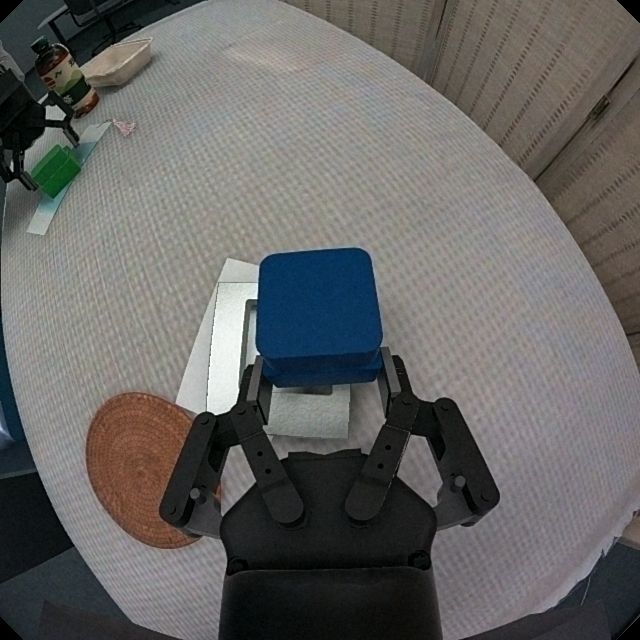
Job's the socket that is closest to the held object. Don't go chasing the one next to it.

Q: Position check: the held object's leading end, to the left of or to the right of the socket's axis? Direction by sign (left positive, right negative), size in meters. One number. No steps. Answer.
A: -0.0256
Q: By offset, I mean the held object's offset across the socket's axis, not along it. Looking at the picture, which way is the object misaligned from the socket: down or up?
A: Up
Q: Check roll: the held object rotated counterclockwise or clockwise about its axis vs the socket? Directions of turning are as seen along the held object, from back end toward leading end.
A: Counterclockwise
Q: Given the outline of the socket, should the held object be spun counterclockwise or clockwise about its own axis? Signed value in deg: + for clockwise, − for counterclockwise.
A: 6
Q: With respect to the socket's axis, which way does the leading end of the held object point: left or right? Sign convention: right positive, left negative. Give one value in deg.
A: 2
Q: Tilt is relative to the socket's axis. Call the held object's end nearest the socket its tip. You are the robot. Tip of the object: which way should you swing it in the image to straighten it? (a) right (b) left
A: b
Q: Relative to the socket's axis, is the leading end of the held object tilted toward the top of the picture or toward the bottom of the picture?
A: Down
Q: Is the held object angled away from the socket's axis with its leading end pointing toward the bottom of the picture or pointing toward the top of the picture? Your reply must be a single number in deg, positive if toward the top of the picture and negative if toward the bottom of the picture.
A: -13
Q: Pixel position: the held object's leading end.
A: (322, 337)
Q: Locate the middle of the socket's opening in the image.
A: (287, 346)
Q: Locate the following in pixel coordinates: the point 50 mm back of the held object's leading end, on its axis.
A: (317, 301)
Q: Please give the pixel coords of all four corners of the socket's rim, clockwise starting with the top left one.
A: (245, 298), (336, 302), (332, 396), (237, 389)
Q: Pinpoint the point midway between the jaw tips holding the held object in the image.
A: (323, 363)
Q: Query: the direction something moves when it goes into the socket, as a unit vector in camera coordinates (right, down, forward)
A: [0.02, 0.21, 0.98]
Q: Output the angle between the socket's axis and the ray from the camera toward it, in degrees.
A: 10 degrees
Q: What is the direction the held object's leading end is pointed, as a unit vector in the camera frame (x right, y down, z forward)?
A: [0.06, 0.42, 0.91]
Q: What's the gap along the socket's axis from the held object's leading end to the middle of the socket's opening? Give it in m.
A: Unclear when looking along the axis: about 0.0000 to 0.0220 m. A side view would help.
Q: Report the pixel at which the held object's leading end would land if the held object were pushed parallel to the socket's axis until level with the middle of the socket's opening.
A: (322, 341)
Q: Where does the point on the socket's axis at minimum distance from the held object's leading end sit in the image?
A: (283, 342)
